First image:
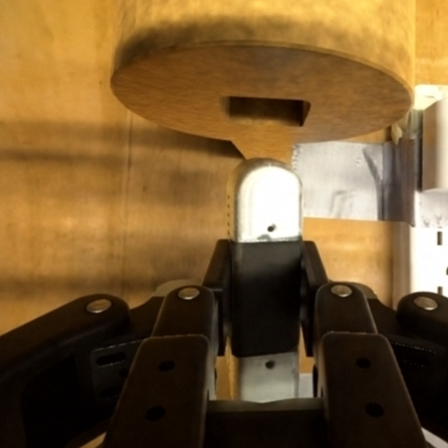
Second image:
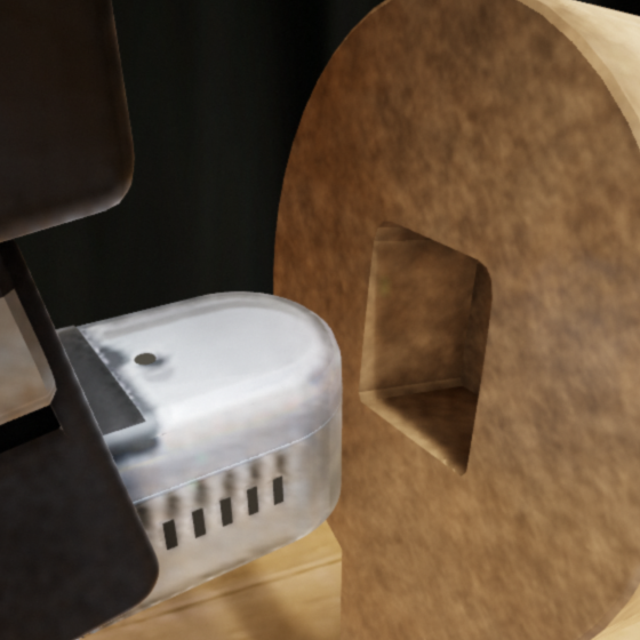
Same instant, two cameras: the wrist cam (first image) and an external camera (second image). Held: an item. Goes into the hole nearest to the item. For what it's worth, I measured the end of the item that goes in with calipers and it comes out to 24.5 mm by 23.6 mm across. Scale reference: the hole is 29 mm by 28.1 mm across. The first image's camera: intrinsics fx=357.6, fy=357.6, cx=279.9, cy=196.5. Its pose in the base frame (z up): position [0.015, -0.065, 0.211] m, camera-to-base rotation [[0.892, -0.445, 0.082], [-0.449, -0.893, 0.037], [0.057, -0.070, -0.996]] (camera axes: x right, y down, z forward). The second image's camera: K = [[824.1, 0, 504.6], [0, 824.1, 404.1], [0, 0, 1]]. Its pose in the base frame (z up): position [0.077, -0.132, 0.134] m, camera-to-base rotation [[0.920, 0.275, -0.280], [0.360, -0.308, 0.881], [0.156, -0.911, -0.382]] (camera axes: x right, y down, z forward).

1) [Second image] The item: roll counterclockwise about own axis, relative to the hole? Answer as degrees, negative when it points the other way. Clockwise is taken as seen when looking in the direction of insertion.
-10
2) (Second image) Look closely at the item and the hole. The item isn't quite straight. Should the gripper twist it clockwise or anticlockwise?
anticlockwise
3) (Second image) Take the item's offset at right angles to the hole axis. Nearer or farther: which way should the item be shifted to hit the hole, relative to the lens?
Nearer
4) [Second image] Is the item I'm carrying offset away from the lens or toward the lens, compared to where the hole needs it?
It's offset away from the lens.
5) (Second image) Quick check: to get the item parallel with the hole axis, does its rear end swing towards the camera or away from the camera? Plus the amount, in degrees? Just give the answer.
3° towards
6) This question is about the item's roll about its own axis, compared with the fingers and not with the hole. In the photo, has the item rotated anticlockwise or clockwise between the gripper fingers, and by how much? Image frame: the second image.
It has rotated 10° clockwise between the fingers.
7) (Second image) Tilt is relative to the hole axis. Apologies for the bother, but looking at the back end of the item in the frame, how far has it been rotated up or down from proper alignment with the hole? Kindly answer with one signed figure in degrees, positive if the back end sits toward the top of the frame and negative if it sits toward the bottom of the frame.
-10°
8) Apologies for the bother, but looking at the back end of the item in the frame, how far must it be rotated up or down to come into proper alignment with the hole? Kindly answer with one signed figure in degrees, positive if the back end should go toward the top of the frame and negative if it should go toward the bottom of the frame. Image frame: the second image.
+10°
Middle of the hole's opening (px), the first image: [264, 113]
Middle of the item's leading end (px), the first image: [263, 157]
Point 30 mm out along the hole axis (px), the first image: [261, 204]
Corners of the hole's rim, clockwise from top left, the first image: [216, 95], [314, 100], [302, 127], [225, 123]
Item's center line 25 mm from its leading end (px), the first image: [263, 230]
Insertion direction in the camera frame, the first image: [0.03, -1.00, 0.07]
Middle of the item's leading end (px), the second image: [328, 391]
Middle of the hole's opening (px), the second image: [418, 342]
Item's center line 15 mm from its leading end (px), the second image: [218, 429]
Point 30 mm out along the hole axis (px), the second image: [204, 365]
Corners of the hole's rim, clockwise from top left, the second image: [375, 214], [498, 268], [465, 479], [357, 399]
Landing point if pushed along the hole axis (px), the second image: [415, 378]
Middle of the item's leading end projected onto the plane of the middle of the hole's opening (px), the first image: [265, 118]
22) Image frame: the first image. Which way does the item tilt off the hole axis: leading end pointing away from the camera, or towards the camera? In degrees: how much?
11° towards
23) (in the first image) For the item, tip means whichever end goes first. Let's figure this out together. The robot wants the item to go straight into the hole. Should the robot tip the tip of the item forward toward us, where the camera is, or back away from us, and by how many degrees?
Back away from us, 11 degrees.
